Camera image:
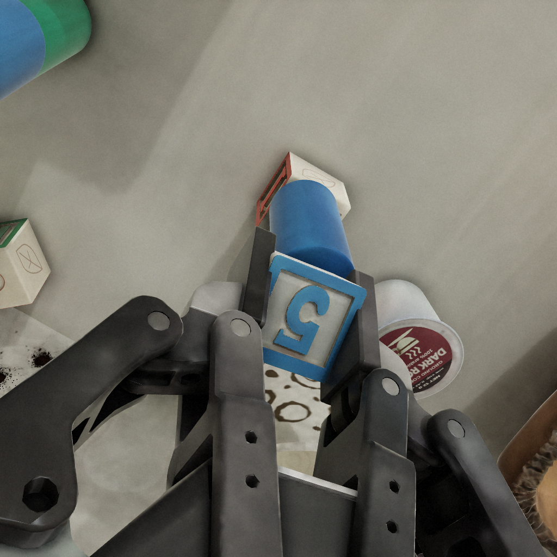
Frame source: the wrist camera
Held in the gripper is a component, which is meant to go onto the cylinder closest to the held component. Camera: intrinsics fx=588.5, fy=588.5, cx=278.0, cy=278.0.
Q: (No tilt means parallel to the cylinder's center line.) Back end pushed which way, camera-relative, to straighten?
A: Away from the camera.
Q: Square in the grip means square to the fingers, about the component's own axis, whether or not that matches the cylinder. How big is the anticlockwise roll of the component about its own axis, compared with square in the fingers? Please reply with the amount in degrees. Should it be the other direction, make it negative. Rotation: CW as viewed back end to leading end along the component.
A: 1
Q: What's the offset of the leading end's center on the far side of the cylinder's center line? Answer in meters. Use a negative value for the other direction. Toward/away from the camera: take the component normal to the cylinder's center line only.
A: 0.0004
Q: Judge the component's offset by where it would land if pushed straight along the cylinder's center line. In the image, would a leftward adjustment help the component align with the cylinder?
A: No
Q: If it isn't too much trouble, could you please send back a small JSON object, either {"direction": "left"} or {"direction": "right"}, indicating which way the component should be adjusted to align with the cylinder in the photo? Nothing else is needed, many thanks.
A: {"direction": "right"}
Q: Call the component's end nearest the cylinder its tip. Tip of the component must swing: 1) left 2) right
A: 2
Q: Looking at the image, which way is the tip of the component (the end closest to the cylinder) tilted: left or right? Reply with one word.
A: left
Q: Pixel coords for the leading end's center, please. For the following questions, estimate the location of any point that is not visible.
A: (280, 301)
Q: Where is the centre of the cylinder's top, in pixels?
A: (314, 283)
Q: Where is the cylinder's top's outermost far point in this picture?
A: (316, 318)
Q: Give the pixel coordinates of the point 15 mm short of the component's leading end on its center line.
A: (290, 311)
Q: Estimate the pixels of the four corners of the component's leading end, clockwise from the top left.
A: (257, 243), (337, 275), (303, 357), (222, 328)
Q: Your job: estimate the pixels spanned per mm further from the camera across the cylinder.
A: 2.5
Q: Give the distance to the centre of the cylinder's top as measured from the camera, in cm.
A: 20.0 cm
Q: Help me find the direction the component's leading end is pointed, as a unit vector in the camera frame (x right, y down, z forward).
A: [-0.20, -0.16, 0.97]
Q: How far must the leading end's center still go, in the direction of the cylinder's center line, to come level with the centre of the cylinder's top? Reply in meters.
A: 0.0087 m
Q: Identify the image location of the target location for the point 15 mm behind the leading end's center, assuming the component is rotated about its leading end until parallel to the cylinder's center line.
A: (282, 328)
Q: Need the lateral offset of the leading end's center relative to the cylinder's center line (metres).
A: 0.0116
